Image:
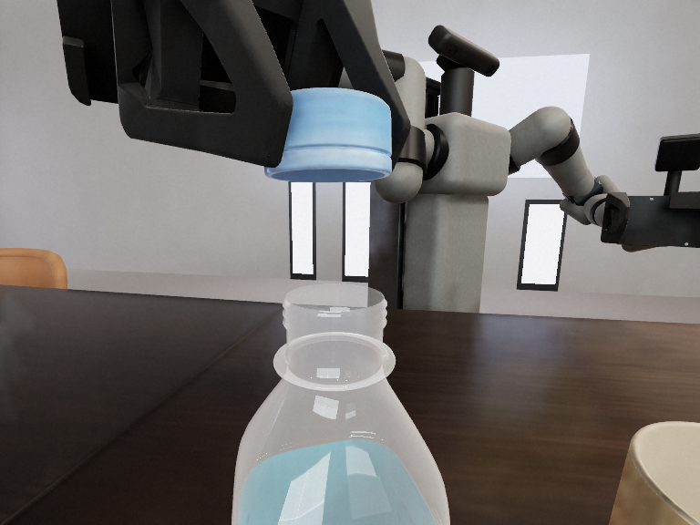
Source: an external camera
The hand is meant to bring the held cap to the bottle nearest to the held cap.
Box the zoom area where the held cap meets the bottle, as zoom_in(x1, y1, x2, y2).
zoom_in(130, 0, 500, 370)
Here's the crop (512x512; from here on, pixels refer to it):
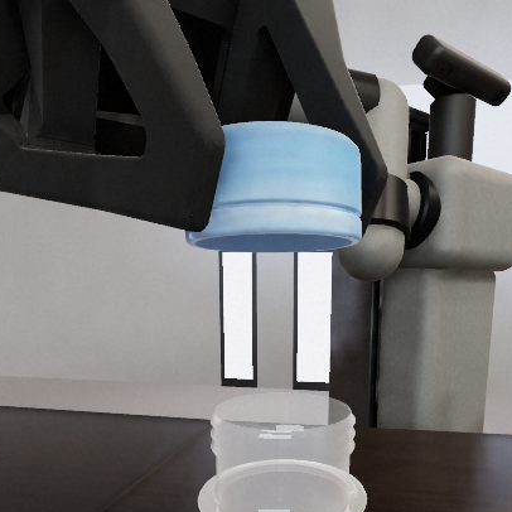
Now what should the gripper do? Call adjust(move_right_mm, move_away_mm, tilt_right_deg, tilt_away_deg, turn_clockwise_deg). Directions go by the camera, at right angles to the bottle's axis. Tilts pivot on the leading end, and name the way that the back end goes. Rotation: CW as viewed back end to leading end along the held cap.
adjust(1.7, -1.1, 2, -2, 0)
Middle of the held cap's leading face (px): (274, 244)
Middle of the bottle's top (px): (283, 411)
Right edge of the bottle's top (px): (355, 411)
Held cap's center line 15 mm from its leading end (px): (272, 155)
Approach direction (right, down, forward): [-0.01, 0.98, 0.18]
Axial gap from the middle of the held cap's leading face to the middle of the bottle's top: 0.030 m
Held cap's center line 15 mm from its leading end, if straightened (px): (274, 154)
